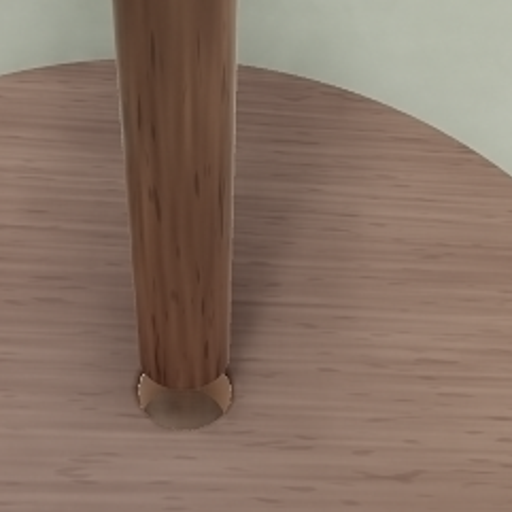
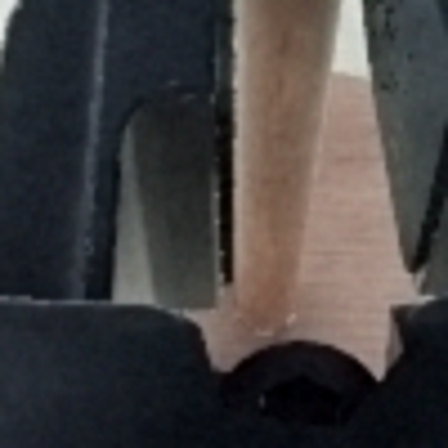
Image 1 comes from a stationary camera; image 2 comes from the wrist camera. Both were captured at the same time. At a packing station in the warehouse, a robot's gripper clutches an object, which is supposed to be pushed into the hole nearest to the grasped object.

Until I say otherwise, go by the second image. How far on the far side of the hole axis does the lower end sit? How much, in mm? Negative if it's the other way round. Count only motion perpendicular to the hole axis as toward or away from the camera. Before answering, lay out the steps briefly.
The second image: lower end at (265, 306), hole at (265, 307)
The first image: lower end at (184, 359), hole at (185, 387)
Let g be the gap along the axis, d the offset away from the second image's camera, and s the offset to the right in the second image
s ≈ 0.0 mm
In the second image it looks 0.1 mm out along the axis: 0.44 g + 0.9 d = 0.1
In the first image it looks 3.7 mm out along the axis: 0.54 g - 0.83 d - 0.11 s = 3.7
Solving: g = 4.0 mm, d = -1.8 mm
Answer: -1.8

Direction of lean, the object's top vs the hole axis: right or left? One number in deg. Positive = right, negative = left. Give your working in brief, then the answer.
Lower end at (265, 306)
50 mm back along its center line: (272, 230)
If it were straight, that would be at (262, 184)
The difference has a component of 8.3 px right
At about 5.82 px/mm, that's 8.3 / 5.82 = 1.4 mm
Its top leans asin(1.4 / 50) = 2° that way, so its lower end points left
Answer: 2

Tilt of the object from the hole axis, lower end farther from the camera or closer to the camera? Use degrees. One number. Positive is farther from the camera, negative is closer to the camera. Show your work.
If it were straight, the object would be seen about 26° from end-on
It's seen about 16° from end-on
Its top leans 26 - 16 = 10° closer to the camera, so its lower end points farther from the camera
Answer: 10

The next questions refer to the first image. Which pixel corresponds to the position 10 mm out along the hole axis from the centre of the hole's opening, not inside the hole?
(187, 344)

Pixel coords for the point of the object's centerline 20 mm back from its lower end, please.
(181, 240)

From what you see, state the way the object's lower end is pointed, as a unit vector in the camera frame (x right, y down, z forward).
[-0.05, 0.71, 0.70]

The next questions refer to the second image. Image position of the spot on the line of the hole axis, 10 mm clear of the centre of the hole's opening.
(264, 287)

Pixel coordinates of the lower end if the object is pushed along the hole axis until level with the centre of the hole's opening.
(265, 314)

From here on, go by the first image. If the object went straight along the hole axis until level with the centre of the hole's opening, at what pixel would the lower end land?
(183, 376)

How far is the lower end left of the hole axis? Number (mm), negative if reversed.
0.3
